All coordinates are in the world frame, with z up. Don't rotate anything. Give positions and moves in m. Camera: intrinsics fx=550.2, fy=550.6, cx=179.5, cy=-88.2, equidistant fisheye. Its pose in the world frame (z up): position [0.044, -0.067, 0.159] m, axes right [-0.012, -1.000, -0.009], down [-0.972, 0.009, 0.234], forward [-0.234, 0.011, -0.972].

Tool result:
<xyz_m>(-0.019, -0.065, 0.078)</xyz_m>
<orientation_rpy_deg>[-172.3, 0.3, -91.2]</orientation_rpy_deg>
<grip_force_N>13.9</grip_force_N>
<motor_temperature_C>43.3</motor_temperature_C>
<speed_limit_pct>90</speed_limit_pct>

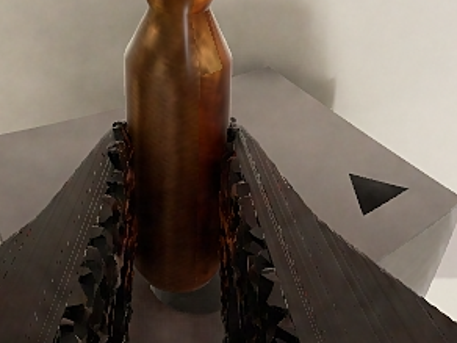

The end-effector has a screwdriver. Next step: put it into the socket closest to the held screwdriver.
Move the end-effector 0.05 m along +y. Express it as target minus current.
(0.000, 0.050, 0.000)

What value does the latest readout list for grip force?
13.9 N

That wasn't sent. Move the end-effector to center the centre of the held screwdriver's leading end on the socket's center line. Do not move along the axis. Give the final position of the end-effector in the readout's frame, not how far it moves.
(-0.019, -0.069, 0.078)
